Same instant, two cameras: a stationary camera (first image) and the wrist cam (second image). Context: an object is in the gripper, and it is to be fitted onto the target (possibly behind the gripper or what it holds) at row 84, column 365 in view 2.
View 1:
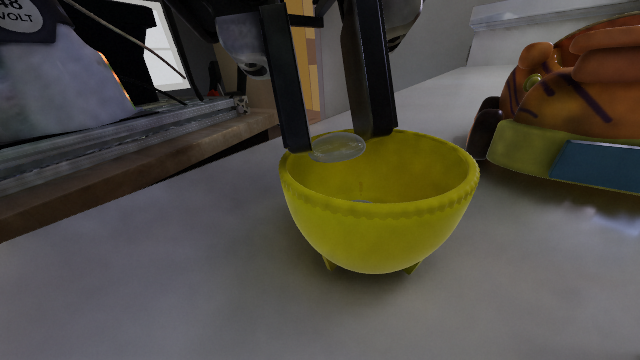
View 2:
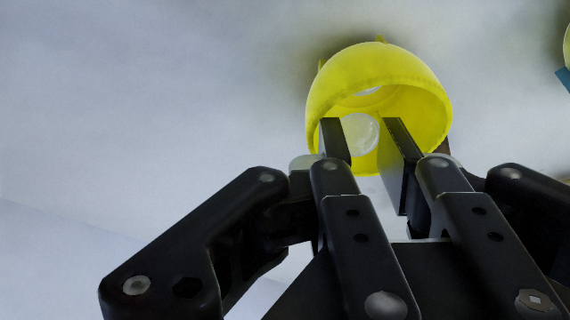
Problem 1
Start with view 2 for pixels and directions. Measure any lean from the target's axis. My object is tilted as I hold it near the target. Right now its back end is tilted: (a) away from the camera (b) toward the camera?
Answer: b
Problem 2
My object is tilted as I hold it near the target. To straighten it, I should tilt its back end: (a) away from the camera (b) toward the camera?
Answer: a
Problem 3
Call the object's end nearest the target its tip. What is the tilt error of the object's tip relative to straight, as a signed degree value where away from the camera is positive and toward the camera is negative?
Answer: +12°
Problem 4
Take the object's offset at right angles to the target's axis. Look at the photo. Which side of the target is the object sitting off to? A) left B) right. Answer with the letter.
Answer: A
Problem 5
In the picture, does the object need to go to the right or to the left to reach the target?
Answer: It needs to go to the right.
